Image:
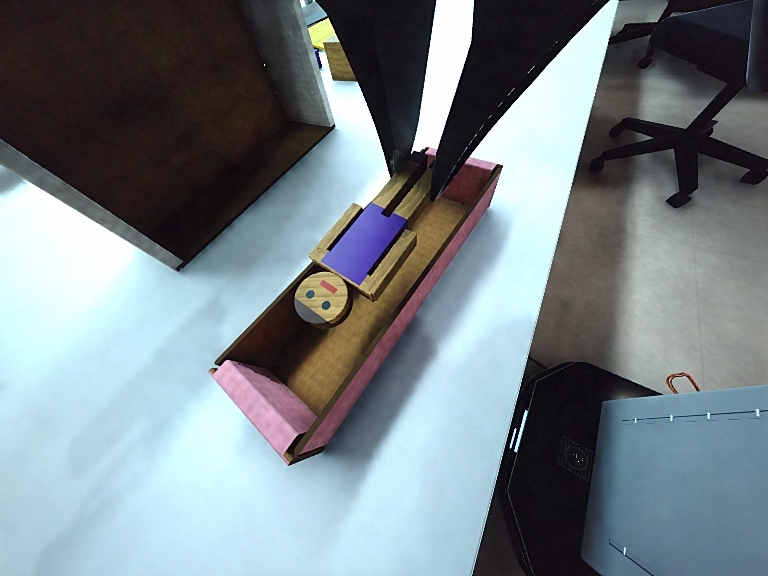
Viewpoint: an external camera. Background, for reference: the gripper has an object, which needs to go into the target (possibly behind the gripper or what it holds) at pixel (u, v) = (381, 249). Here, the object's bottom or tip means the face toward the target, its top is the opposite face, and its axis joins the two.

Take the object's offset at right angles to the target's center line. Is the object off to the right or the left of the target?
It's off to the left.
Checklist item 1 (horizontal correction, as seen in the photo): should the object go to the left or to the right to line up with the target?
Right
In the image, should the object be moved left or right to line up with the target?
Right
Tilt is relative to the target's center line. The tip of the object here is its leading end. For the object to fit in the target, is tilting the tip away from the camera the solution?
No
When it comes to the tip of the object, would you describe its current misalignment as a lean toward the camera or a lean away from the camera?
Away
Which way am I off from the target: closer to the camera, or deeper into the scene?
Closer to the camera.
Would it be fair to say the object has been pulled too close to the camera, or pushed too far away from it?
pulled
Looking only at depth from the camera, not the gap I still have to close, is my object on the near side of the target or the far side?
It's on the near side.
